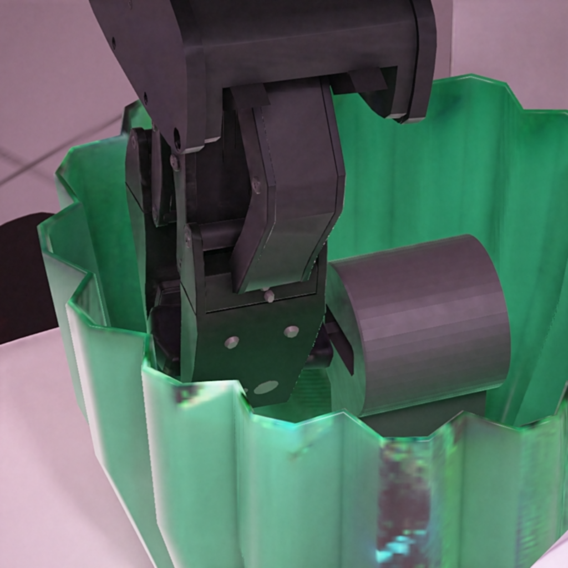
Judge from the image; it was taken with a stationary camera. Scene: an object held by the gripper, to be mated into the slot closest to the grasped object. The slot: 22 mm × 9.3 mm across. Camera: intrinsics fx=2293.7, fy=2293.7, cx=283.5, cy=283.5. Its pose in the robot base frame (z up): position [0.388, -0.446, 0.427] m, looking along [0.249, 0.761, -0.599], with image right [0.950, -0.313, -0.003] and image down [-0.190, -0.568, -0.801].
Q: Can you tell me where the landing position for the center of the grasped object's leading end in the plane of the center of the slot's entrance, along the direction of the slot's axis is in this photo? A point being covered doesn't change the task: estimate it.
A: (333, 331)
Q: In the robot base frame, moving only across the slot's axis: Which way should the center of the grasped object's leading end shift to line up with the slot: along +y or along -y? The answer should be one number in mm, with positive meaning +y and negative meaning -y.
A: -4.5
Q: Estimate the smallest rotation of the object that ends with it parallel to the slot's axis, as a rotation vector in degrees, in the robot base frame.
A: [0, -11, 0]
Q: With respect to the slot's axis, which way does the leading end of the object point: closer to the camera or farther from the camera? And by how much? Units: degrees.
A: farther, 7.3°
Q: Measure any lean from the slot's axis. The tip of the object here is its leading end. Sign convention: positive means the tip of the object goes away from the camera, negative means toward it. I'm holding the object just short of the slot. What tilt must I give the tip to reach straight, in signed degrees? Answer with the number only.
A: -7.3
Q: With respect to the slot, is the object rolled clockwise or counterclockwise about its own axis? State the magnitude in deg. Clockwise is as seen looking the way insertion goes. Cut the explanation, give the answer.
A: clockwise, 13.2°
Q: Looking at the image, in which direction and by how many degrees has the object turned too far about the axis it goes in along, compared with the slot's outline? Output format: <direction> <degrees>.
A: clockwise 13.2
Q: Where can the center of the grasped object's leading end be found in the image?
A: (323, 333)
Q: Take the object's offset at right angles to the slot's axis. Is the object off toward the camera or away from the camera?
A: away from the camera
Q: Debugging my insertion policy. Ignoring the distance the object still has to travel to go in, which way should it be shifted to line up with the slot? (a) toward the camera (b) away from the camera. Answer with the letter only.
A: a
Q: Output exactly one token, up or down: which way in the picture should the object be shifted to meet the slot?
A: down
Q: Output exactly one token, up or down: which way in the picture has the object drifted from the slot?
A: up
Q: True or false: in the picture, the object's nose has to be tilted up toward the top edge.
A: True
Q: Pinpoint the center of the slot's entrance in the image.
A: (339, 339)
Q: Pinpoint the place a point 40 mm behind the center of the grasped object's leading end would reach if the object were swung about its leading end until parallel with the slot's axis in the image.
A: (168, 365)
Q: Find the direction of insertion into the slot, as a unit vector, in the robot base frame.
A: [1.00, 0.00, 0.00]
